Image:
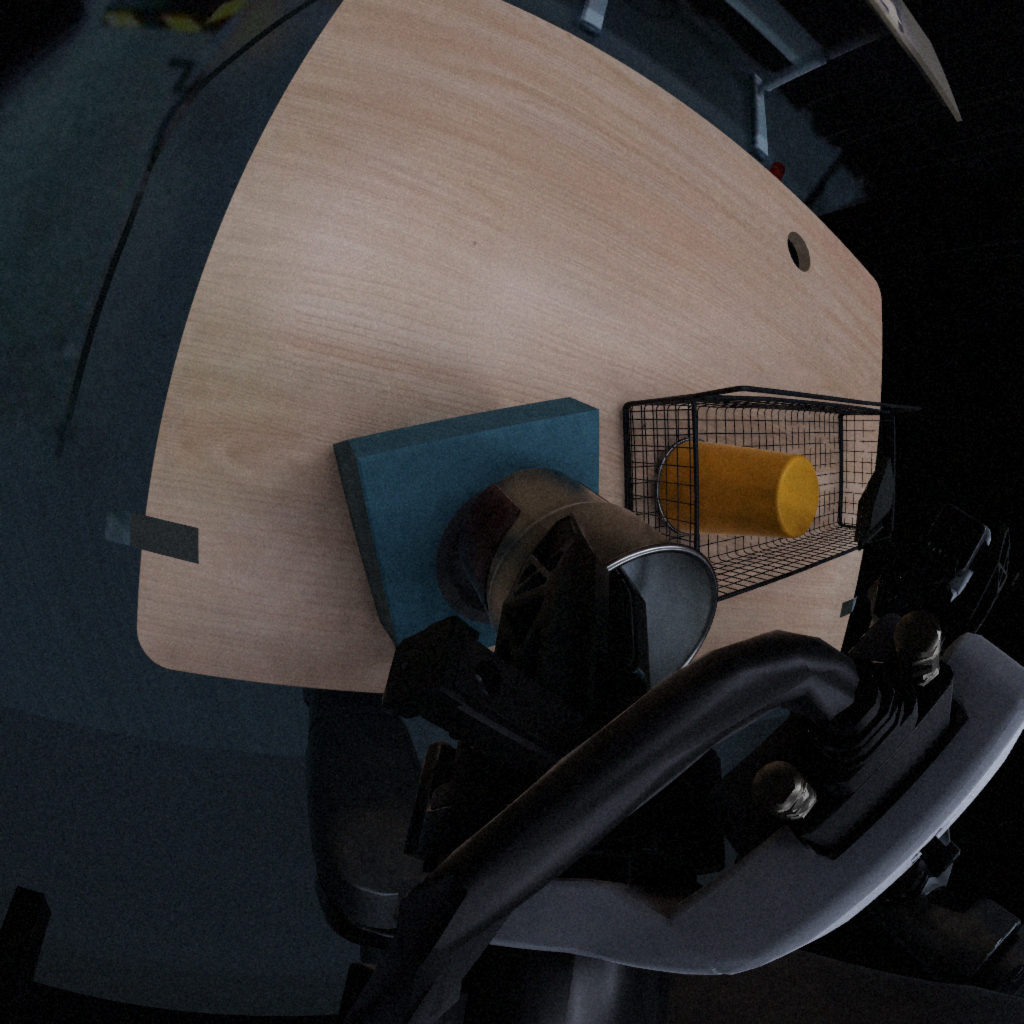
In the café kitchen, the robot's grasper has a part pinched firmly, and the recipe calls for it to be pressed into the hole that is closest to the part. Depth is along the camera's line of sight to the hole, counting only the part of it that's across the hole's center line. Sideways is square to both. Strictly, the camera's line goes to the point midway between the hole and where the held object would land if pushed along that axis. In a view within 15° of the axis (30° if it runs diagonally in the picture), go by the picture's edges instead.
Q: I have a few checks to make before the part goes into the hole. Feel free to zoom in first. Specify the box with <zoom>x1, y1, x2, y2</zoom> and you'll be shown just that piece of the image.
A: <zoom>340, 330, 670, 660</zoom>
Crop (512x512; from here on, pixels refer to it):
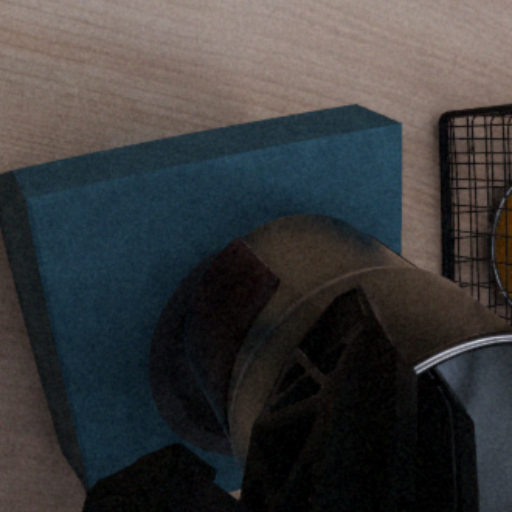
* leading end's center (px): (289, 314)
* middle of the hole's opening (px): (274, 348)
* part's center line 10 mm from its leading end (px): (304, 330)
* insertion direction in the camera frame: [-0.41, -0.40, 0.82]
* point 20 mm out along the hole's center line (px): (301, 378)
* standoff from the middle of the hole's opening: 18.9 mm
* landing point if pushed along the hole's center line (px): (262, 287)
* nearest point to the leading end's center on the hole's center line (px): (299, 376)
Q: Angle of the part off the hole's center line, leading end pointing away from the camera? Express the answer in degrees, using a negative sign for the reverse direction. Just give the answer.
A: 0
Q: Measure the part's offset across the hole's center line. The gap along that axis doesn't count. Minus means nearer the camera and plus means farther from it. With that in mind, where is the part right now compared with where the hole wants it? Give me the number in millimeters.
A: -20.5 mm
